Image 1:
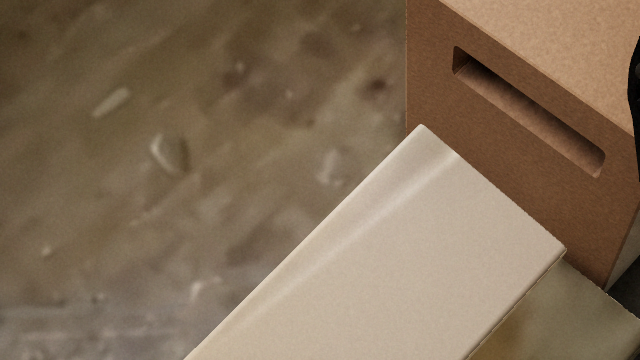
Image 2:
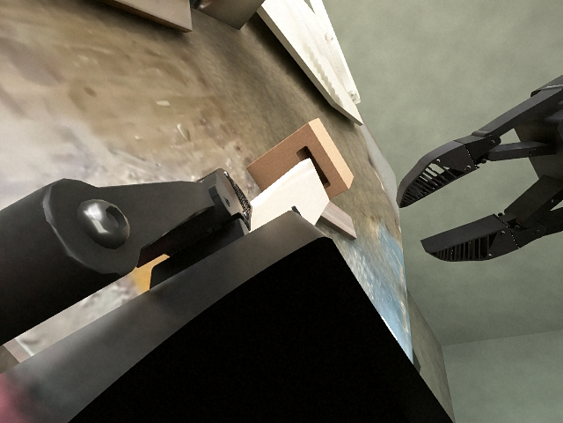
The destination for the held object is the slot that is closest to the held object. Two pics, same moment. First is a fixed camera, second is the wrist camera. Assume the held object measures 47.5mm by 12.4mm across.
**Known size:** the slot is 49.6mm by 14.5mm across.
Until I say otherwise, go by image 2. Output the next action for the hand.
Swing the held object's back end 3° to the right, pivoting on its leading end. Turn it 8° anticlockwise, as seen from its back end. Shift the held object 8.0 mm to the left and 5.7 mm toward the top of the picture. Then guide it straight in.

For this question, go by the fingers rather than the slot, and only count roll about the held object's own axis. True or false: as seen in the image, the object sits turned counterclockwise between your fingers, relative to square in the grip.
False

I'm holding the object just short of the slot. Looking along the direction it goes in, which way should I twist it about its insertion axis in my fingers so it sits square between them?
Counterclockwise
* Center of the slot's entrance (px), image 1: (525, 111)
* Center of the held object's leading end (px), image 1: (489, 191)
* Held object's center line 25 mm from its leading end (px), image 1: (422, 262)
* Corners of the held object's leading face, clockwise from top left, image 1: (420, 121), (568, 248), (558, 262), (417, 139)
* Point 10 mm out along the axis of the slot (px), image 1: (500, 135)
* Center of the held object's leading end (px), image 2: (314, 182)
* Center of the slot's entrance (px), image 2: (313, 168)
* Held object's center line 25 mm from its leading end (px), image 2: (306, 191)
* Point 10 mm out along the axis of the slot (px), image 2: (311, 171)
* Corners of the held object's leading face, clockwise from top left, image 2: (299, 162), (310, 157), (330, 201), (319, 205)
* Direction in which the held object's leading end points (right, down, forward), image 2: [0.40, -0.43, 0.81]
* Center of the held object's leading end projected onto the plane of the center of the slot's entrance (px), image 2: (320, 174)
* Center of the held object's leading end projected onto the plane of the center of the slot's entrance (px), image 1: (554, 125)
